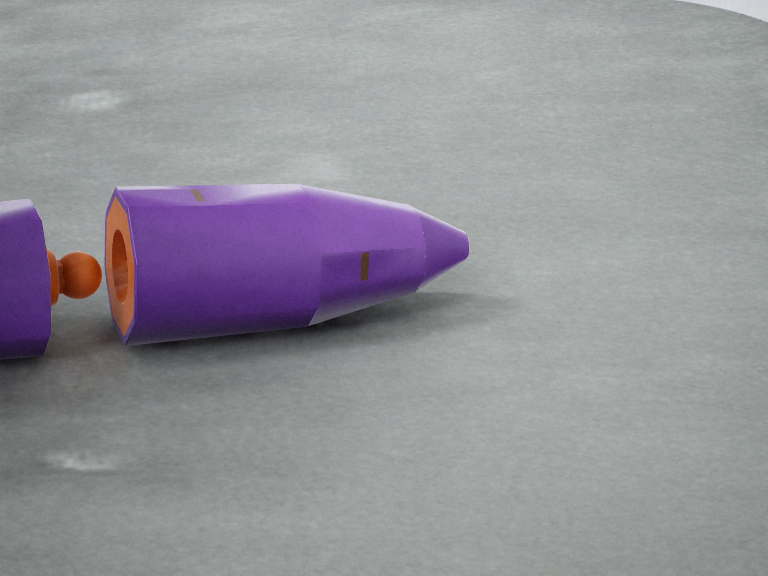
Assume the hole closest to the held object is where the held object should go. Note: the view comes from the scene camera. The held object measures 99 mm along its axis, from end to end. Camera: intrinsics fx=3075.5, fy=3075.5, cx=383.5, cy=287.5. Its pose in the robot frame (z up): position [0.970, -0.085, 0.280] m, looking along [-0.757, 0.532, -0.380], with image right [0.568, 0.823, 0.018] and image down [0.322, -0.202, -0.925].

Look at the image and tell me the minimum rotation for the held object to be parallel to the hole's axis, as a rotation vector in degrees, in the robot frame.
[0, 0, 0]

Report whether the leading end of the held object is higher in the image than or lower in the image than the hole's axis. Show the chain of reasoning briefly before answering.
Leading end at (101, 273), hole at (120, 266)
Gap along the axis ≈ 4.4 mm
Pushed straight in, it lands at (120, 272)
Its miss has a component of 6.0 px down in the image
Scale that way ≈ 4.34 px/mm
Offset = 6.0 / 4.34 = 1.4 mm
Answer: lower

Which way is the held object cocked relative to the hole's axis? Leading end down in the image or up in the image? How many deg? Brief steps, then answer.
Leading end at (101, 273)
20 mm back along its center line: (15, 280)
If it were straight, that would be at (15, 279)
The difference has a component of 0.3 px down in the image
At about 4.38 px/mm, that's 0.3 / 4.38 = 0.1 mm
Its rear end leans asin(0.1 / 20) = 0° that way
Answer: 0°
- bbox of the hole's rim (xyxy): [112, 230, 127, 301]
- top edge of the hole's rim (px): (117, 229)
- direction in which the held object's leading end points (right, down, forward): [0.96, -0.08, 0.28]
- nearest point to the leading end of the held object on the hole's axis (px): (101, 267)
